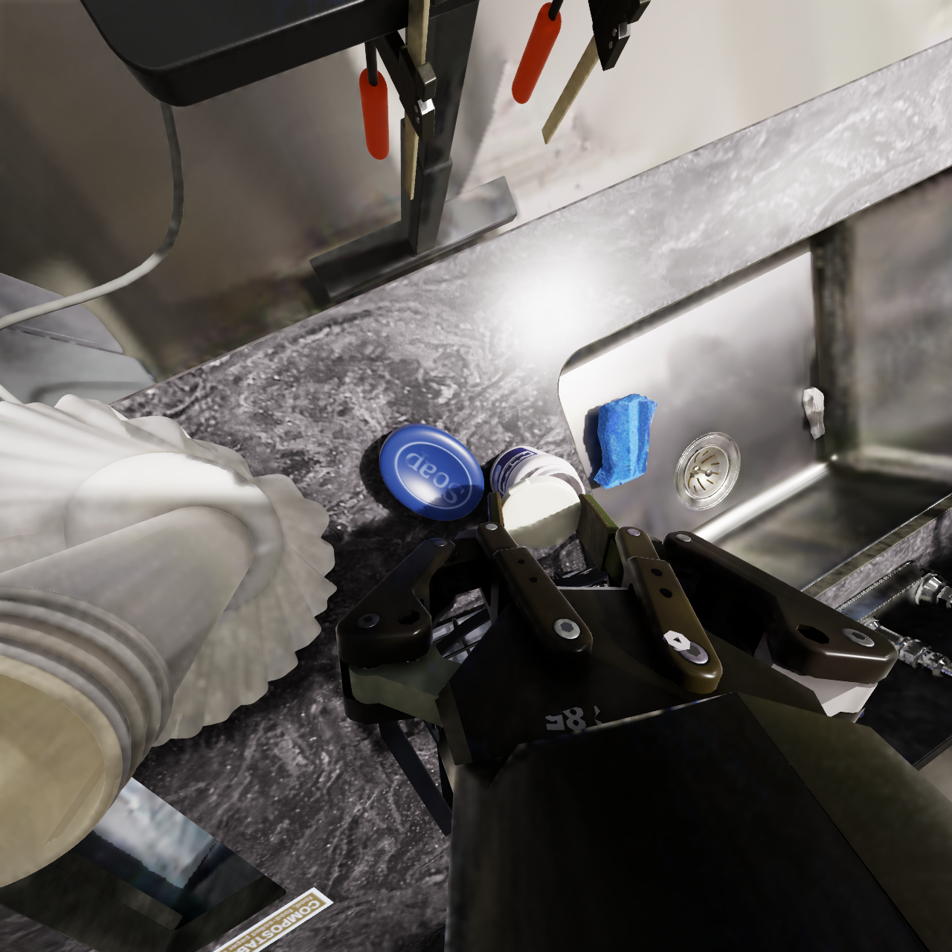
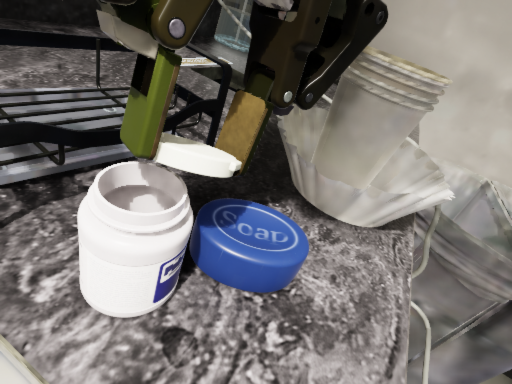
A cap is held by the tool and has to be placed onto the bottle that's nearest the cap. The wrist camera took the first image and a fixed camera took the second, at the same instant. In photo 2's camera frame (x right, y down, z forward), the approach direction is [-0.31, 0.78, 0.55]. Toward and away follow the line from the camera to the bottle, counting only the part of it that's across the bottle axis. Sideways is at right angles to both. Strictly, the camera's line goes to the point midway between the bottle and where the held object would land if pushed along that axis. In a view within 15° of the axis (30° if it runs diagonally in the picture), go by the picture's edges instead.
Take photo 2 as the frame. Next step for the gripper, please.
Swing the cap's tail end 5 degrees left and 21 degrees to the near side, pivoting on its leading end. Shift the cap 15.4 mm left and 7.4 mm to the near side. Then guide it straight on.
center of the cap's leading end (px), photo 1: (538, 509)
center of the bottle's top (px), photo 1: (557, 500)
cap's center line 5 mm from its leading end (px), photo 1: (540, 514)
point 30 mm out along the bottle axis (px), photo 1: (585, 519)
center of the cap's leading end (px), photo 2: (185, 161)
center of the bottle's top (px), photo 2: (143, 185)
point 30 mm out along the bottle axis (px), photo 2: (151, 121)
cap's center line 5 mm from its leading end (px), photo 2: (188, 150)
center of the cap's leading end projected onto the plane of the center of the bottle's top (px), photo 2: (181, 181)
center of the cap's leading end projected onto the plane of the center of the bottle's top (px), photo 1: (530, 502)
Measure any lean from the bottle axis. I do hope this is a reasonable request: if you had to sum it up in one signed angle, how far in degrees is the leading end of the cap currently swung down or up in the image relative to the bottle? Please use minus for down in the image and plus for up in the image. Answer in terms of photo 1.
+22°
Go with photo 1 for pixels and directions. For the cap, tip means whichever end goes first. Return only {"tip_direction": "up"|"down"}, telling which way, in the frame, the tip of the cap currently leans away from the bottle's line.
{"tip_direction": "up"}
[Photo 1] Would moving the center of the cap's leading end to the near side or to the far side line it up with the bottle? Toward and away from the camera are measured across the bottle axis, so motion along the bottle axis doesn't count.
far side
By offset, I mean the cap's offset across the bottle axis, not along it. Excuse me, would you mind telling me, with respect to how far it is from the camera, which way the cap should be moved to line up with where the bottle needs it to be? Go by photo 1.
Farther from the camera
